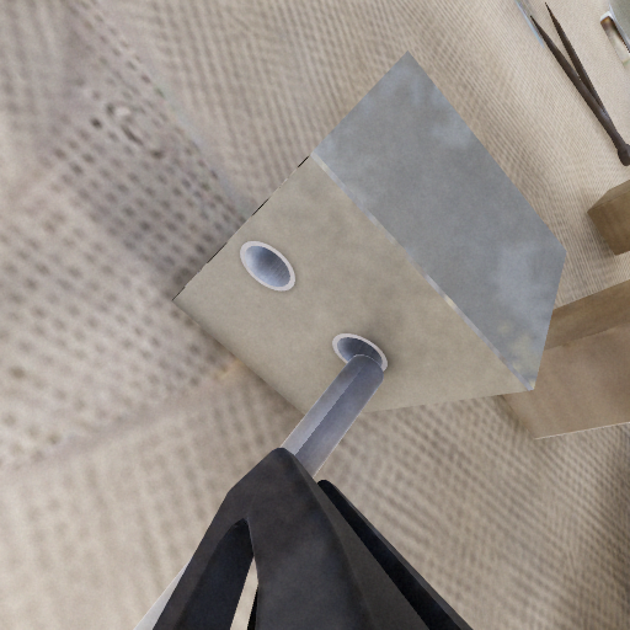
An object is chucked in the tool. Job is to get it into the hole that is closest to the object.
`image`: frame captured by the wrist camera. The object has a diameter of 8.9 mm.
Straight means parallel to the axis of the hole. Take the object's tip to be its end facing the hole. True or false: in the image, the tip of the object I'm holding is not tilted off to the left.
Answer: True
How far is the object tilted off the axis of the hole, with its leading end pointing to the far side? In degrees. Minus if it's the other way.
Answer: -1
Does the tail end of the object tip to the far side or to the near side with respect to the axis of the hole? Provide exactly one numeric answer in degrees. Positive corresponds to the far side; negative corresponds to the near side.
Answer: 1
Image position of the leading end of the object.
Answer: x=370, y=365
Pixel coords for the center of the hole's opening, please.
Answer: x=359, y=354
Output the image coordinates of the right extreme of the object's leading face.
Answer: x=386, y=376
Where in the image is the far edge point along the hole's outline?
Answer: x=353, y=365
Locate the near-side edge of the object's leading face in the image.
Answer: x=375, y=356
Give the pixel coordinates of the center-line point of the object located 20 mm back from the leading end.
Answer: x=320, y=431
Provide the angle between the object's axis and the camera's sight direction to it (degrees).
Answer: 61°
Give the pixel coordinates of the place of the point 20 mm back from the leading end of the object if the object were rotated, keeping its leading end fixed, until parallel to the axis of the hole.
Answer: x=332, y=438
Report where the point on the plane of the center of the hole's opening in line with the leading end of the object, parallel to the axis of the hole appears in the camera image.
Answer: x=371, y=362
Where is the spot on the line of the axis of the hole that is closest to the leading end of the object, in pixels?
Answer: x=357, y=357
